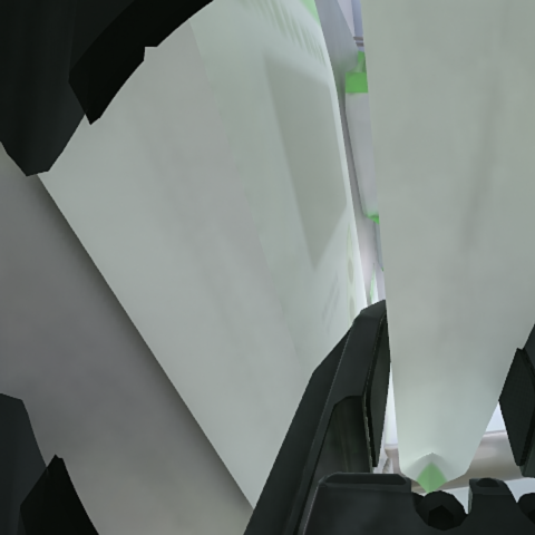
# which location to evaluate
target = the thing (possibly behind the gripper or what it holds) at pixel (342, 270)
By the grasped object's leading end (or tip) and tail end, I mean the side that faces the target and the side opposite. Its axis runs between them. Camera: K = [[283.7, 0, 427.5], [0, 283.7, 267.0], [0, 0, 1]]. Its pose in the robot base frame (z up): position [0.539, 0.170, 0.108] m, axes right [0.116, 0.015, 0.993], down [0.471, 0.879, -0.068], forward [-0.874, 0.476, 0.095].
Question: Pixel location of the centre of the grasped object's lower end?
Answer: x=406, y=238
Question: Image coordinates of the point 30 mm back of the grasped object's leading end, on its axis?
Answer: x=472, y=241
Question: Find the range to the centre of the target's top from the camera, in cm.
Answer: 14.5 cm
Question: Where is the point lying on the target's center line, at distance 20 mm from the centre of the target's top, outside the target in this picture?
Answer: x=383, y=267
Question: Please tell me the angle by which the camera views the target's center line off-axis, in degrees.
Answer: 79°
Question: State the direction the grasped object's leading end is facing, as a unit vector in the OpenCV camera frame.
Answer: [-1.00, -0.04, -0.02]
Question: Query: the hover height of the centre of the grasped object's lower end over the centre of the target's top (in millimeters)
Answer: 32 mm
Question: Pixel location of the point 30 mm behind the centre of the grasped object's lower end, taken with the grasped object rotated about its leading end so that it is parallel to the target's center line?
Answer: x=471, y=234
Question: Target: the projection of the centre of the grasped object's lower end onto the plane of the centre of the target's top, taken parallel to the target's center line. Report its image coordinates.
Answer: x=334, y=242
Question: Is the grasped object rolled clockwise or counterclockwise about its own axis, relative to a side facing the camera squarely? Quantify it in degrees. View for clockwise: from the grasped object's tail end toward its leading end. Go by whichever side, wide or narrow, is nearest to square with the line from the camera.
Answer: Counterclockwise, 35°
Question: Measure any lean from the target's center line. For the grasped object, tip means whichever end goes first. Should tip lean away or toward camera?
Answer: toward
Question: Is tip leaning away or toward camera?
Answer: away
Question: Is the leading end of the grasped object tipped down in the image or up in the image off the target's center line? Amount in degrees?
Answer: Up, 6°
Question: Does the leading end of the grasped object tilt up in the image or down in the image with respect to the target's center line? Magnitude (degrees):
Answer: Up, 6°
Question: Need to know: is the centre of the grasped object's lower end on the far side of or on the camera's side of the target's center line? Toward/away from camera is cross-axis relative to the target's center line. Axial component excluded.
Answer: Camera's side
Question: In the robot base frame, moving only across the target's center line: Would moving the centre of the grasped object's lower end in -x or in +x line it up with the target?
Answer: -x
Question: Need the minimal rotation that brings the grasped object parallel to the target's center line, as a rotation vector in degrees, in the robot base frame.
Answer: [3, -7, 0]
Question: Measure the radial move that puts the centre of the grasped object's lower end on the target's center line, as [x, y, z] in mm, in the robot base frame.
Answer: [-5.9, 17.5, 0.0]
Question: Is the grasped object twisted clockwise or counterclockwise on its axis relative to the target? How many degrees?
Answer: Counterclockwise, 13°
